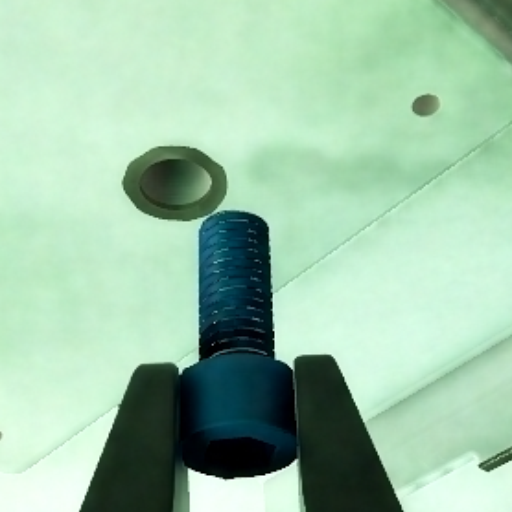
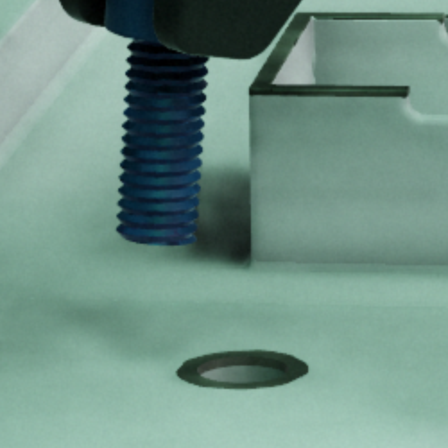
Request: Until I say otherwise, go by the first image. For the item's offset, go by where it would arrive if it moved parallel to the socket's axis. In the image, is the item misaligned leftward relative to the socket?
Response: No
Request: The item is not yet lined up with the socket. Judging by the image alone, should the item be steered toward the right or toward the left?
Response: Toward the left
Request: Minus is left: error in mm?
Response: 6.7 mm
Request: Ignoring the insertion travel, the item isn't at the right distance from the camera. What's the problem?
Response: It's too close to the camera.
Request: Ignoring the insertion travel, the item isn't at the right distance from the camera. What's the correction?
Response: Move it farther from the camera.
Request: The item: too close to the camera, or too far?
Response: Too close
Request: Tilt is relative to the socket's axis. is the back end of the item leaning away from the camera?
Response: yes
